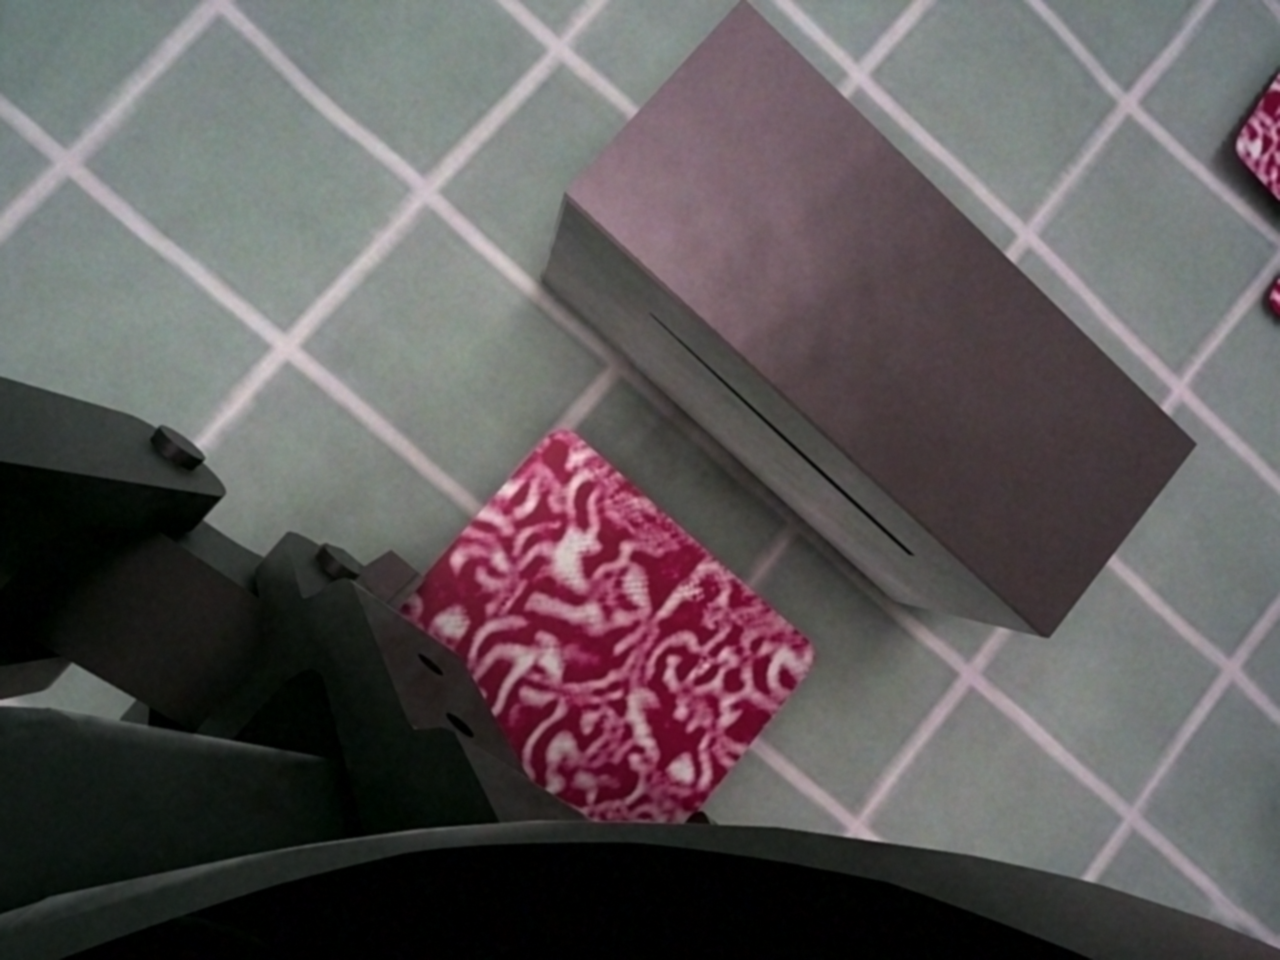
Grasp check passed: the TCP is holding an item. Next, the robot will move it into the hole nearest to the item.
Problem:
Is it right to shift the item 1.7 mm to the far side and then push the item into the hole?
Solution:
Not yet. That move goes the wrong way. Shift the item 1.7 mm to the near side. Then slide it straight in.
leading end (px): (694, 539)
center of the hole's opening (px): (783, 437)
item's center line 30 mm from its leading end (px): (571, 687)
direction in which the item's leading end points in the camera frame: [0.64, -0.75, 0.16]
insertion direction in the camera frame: [0.65, -0.75, 0.13]
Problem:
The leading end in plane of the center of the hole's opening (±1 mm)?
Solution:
no
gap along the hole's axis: 21.5 mm
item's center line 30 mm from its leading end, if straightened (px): (570, 686)
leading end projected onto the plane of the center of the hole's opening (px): (779, 438)
